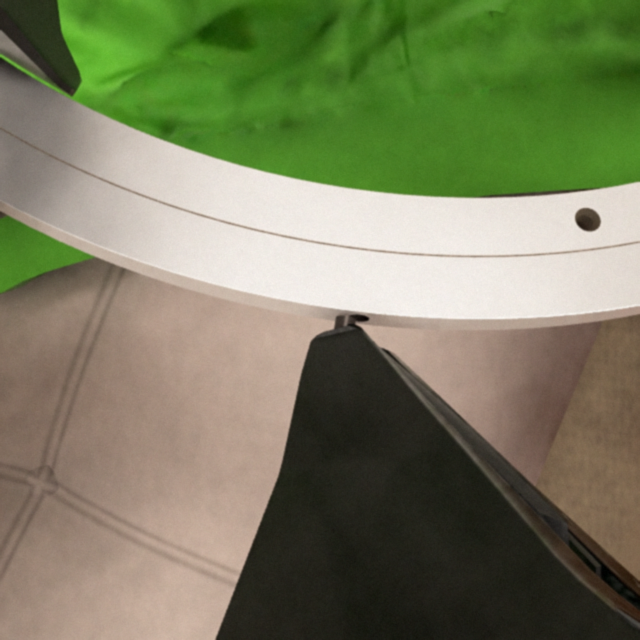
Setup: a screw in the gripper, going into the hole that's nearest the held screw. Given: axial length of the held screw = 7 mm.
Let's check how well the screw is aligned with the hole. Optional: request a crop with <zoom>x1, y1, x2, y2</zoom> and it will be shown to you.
<zoom>290, 280, 390, 380</zoom>
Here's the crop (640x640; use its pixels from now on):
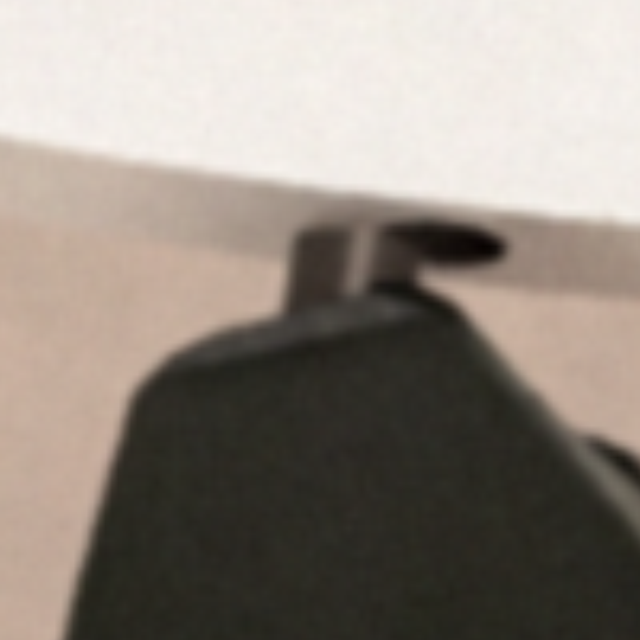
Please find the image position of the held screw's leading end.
(356, 249)
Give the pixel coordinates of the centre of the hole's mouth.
(440, 243)
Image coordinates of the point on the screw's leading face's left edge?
(290, 241)
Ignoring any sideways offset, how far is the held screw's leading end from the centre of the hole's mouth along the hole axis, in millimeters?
1 mm
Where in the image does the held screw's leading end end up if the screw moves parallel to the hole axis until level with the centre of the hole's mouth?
(359, 213)
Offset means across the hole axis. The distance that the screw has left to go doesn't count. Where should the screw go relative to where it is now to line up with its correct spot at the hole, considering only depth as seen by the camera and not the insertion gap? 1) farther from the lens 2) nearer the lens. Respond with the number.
1
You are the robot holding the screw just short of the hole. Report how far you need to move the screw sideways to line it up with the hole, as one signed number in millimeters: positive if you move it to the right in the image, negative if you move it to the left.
+3 mm
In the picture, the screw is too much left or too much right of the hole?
Too much left
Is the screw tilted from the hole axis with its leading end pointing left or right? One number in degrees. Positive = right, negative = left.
2
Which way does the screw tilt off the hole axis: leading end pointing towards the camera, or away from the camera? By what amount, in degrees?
0 deg
